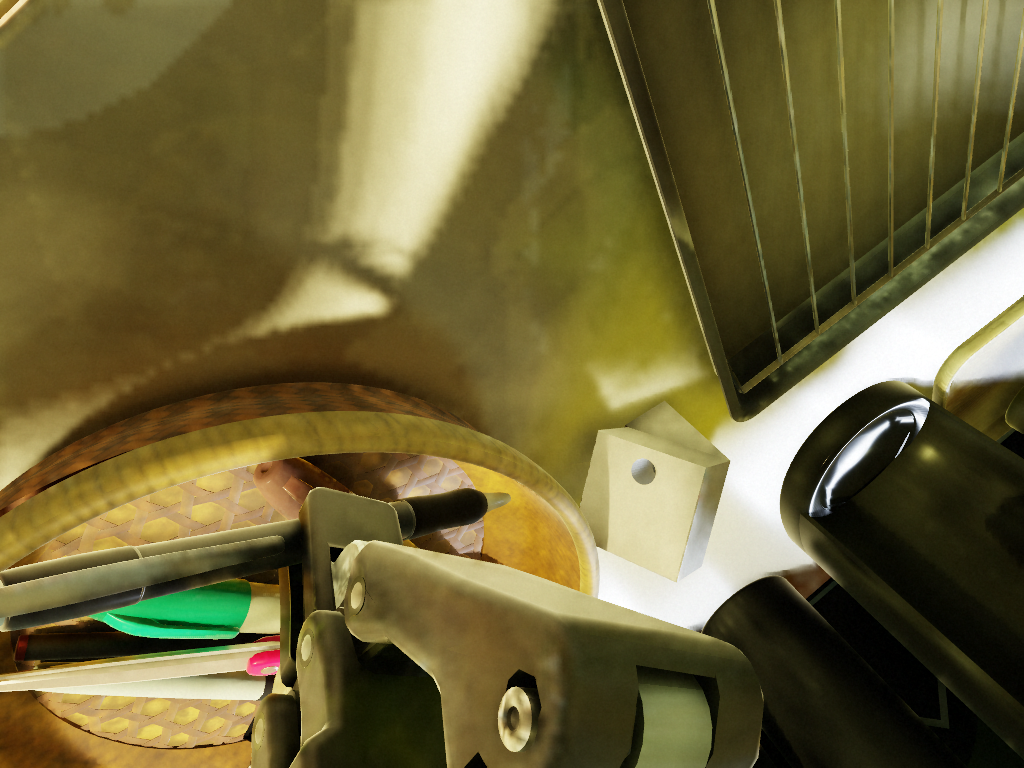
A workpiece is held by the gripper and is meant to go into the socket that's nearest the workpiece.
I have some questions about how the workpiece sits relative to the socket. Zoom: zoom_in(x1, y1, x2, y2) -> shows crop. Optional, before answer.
zoom_in(410, 330, 730, 650)
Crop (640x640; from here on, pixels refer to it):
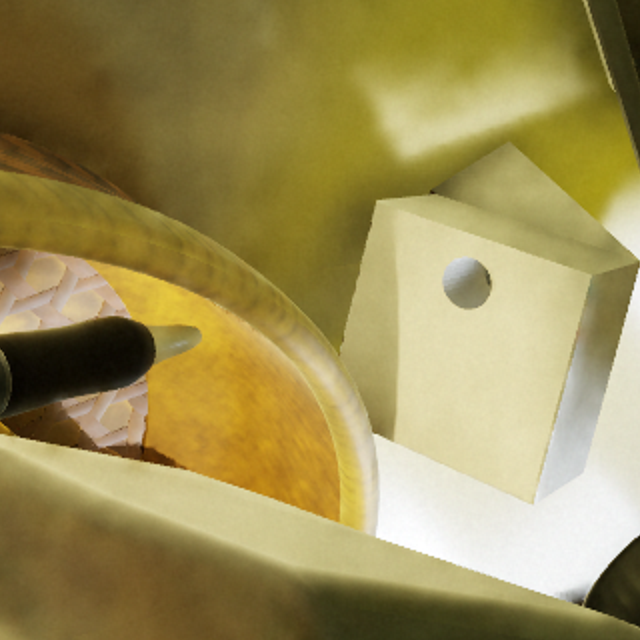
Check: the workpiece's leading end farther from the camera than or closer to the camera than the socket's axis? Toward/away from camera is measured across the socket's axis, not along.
farther
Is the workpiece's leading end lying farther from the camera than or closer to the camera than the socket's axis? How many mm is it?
6 mm farther
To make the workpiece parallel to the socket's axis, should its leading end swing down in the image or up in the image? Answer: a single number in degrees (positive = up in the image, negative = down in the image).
+1
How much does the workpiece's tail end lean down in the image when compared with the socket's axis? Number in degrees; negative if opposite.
-1
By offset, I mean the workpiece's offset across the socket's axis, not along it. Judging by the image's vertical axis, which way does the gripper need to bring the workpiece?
Down
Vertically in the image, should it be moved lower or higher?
Lower
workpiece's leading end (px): x=195, y=335
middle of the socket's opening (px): x=466, y=283
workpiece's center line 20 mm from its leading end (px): x=117, y=351
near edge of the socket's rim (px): x=490, y=277
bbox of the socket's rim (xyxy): [442, 256, 491, 309]
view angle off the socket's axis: 24°
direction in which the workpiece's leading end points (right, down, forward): [0.58, 0.02, 0.81]
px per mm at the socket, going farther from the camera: 4.3
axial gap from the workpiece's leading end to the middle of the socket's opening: 93 mm
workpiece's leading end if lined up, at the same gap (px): x=228, y=341
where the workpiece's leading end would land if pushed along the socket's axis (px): x=439, y=279
